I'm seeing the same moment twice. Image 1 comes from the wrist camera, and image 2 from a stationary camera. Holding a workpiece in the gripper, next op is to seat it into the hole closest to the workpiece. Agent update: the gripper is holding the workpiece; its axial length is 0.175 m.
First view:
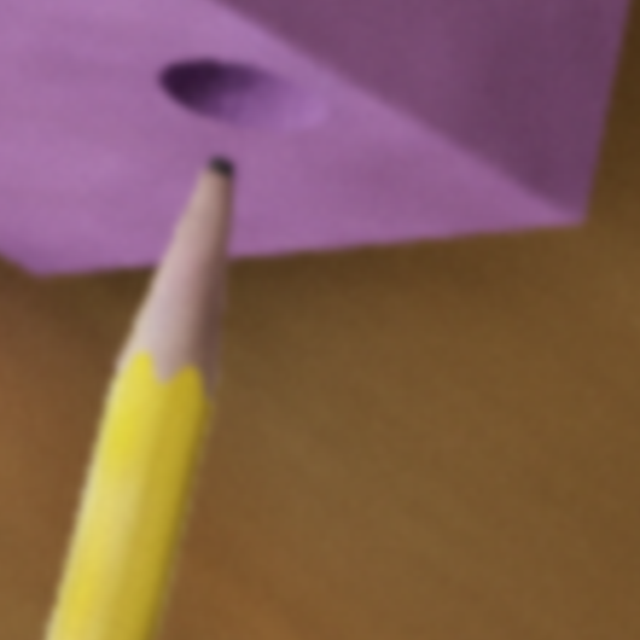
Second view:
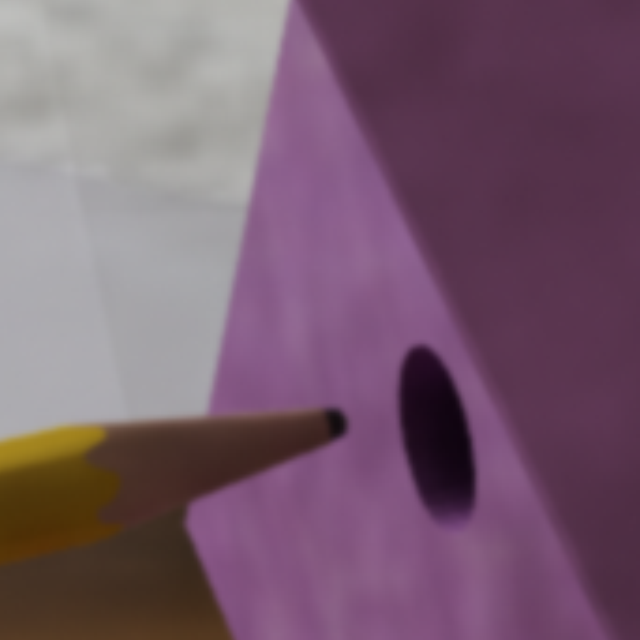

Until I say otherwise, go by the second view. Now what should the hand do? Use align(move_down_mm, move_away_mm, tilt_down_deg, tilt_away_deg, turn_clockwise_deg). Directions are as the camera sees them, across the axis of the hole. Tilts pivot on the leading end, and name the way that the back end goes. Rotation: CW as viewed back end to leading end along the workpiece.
align(2.4, 0.5, 0, -1, 0)
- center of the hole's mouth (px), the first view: (242, 96)
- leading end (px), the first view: (223, 157)
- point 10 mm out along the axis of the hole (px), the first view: (210, 228)
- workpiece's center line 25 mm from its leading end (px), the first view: (131, 501)
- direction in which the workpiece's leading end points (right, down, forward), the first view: [0.22, -0.90, 0.38]
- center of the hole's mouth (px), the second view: (436, 440)
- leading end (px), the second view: (347, 421)
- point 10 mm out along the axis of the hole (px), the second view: (288, 474)
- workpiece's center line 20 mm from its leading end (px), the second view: (39, 494)
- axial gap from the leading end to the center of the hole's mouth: 0.56 cm
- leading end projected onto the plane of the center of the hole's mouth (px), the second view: (430, 402)
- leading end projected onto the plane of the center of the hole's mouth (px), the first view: (242, 83)
